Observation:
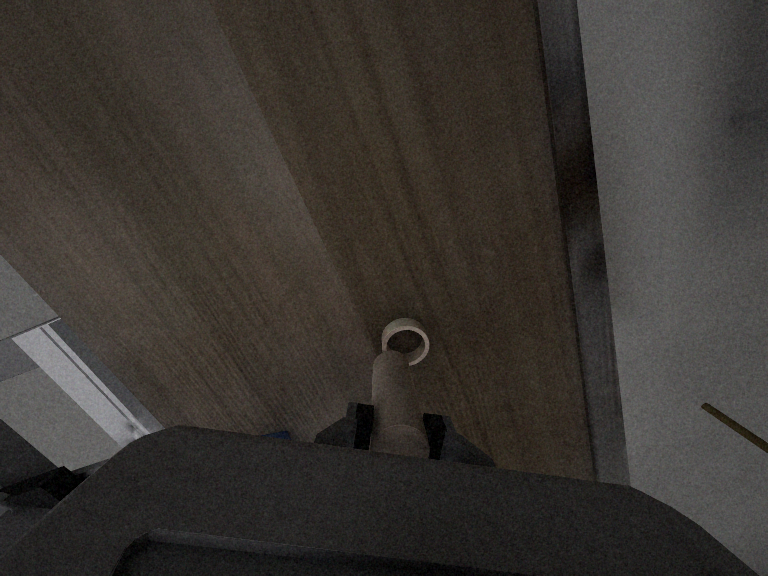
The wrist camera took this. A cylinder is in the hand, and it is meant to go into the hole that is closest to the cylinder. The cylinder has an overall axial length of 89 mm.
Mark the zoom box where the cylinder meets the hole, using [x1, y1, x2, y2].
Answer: [220, 280, 490, 550]
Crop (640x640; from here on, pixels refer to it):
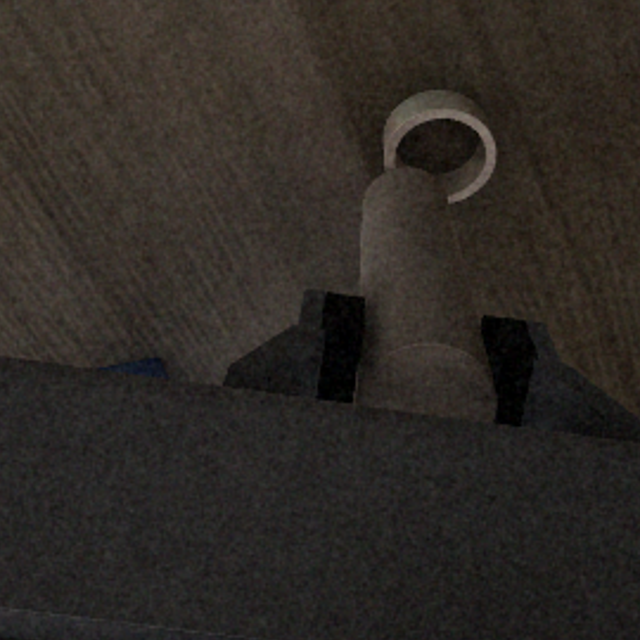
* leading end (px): [405, 206]
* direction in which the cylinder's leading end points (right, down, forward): [-0.02, -0.19, 0.98]
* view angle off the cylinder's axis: 27 deg
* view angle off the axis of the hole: 34 deg
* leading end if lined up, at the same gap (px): [444, 180]
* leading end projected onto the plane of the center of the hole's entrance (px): [403, 183]
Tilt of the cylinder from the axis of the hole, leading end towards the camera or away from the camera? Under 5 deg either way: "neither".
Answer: away
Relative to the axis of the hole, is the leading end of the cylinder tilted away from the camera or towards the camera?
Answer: away
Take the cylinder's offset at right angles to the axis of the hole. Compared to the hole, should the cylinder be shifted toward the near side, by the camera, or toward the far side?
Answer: Toward the near side, 8.4 mm.
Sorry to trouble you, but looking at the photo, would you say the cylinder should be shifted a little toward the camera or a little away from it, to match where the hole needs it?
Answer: toward
